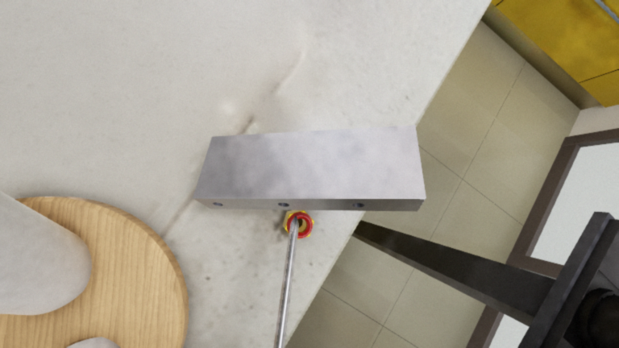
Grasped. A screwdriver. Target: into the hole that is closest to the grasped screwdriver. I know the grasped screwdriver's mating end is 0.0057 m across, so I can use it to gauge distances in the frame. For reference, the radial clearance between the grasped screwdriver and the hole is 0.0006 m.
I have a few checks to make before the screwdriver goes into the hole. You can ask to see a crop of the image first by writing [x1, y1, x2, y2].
[230, 170, 330, 270]
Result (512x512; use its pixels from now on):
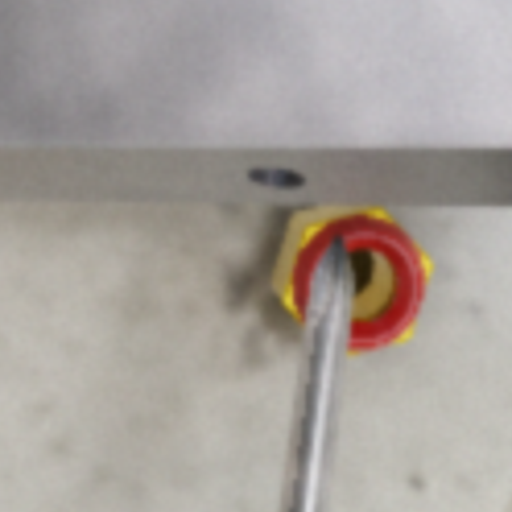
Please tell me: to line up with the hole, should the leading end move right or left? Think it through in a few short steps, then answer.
Leading end at [338, 236], hole at [276, 178]
Gap along the axis ≈ 2.7 mm
Pushed straight in, it lands at [341, 216]
Its miss has a component of 68.4 px right
Scale that way ≈ 8.15 px/mm
Offset = 68.4 / 8.15 = 8.4 mm
=> left
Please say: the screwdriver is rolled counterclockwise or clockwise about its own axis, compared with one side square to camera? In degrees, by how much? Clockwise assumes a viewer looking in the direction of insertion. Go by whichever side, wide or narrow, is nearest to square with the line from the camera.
Hard to tell from this view: somewhere between 10 degrees clockwise and 33 degrees counterclockwise. A closer look or another angle would help.
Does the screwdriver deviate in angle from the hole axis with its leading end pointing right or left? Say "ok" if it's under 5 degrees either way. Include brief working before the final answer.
Leading end at [338, 236]
20 mm back along its center line: [317, 399]
If it were straight, that would be at [321, 399]
The difference has a component of 3.8 px left
At about 8.39 px/mm, that's 3.8 / 8.39 = 0.5 mm
Its back end leans asin(0.5 / 20) = 1° that way, so its leading end points right
=> ok
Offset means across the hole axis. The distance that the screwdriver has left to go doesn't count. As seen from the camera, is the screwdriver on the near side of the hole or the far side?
far
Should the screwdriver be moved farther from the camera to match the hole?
No
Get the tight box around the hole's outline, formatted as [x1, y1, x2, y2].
[247, 167, 306, 188]
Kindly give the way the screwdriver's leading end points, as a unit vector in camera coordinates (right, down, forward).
[0.10, -0.90, 0.43]
